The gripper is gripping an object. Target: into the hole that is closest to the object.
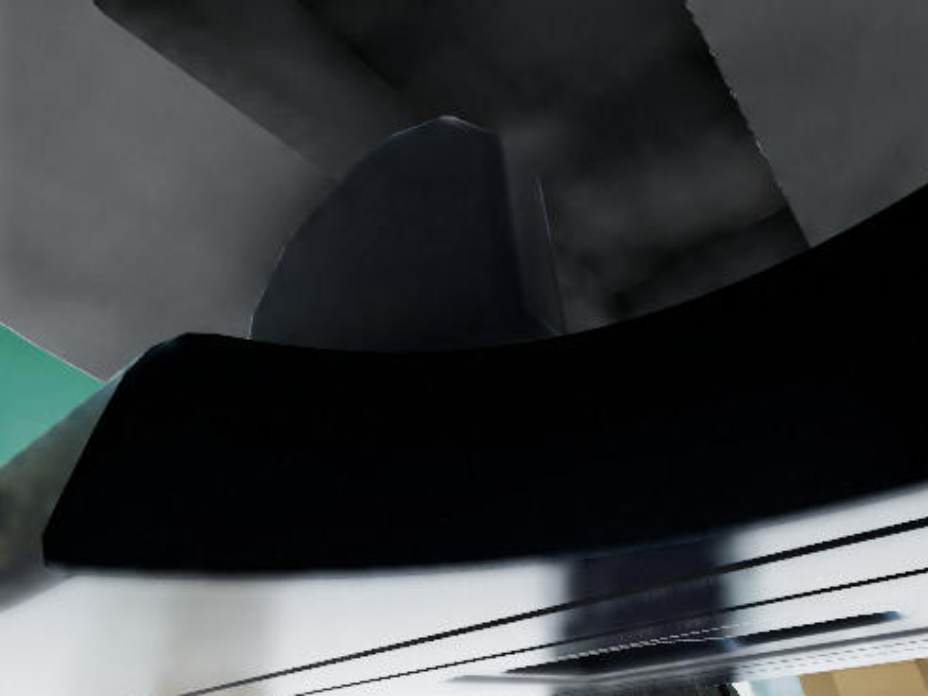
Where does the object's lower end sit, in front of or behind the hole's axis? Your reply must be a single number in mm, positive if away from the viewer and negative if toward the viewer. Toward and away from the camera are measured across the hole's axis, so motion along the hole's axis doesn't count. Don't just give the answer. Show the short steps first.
Leading end at (595, 346), hole at (595, 213)
Gap along the axis ≈ 2.5 mm
Pushed straight in, it lands at (590, 327)
Its miss has a component of 107.5 px away from the viewer
Scale that way ≈ 6.72 px/mm
Offset = 107.5 / 6.72 = 16.0 mm
Answer: 16.0

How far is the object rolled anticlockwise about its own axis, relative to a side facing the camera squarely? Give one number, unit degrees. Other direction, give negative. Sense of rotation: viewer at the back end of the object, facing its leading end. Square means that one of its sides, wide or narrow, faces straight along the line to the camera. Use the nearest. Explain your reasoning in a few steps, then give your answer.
Across its leading end, its midline runs from (556, 365) to (637, 326)
Square to the camera, that would run from (549, 357) to (642, 335)
So it's rolled about 23° anticlockwise
Answer: 23

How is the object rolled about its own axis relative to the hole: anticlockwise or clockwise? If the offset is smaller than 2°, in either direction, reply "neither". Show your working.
Across its leading end, its midline runs from (556, 365) to (637, 326)
Matched to the hole, that would run from (556, 365) to (637, 325)
So it's rolled about 1° clockwise
Answer: neither

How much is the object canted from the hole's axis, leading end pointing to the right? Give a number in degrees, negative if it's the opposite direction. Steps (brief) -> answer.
Leading end at (595, 346)
20 mm back along its center line: (640, 540)
If it were straight, that would be at (638, 541)
The difference has a component of 2.4 px to the right
At about 12.1 px/mm, that's 2.4 / 12.1 = 0.2 mm
Its back end leans asin(0.2 / 20) = 1° that way, so its leading end points to the left
Answer: -1

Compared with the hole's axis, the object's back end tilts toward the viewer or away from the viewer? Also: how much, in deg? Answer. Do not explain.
Toward, 1°
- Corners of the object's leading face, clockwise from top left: (311, 195), (408, 109), (742, 425), (676, 449)
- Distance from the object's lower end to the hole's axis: 16.3 mm
